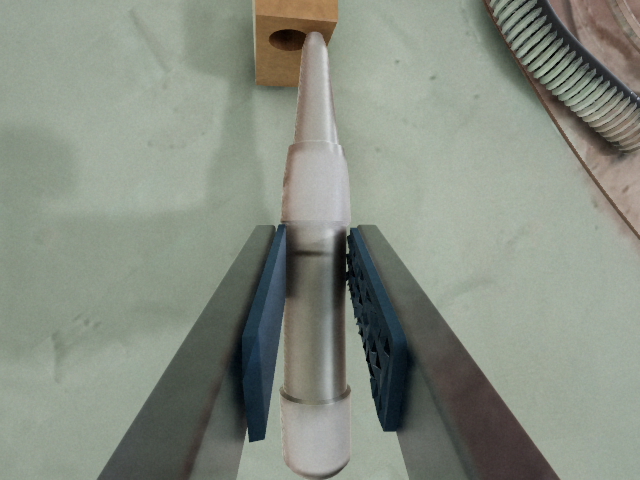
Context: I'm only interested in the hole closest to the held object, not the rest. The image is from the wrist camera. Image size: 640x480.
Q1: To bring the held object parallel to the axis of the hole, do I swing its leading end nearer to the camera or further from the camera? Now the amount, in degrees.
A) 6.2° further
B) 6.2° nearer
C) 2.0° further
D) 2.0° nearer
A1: B

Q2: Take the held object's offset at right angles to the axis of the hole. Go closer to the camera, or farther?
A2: Farther.

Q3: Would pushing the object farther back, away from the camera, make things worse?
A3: No

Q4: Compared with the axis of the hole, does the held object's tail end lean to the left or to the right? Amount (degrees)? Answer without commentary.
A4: left, 1.7°

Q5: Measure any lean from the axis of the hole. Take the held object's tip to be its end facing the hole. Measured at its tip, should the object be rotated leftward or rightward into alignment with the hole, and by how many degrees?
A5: Leftward, 1.7°
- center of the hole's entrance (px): (289, 40)
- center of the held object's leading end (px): (314, 36)
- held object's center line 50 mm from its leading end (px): (315, 197)
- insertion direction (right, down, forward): [-0.03, -1.00, -0.08]
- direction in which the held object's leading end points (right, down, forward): [-0.01, -1.00, 0.02]
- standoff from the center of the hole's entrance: 1.5 mm
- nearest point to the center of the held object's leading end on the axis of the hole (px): (289, 45)
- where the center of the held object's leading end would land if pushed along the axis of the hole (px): (314, 31)
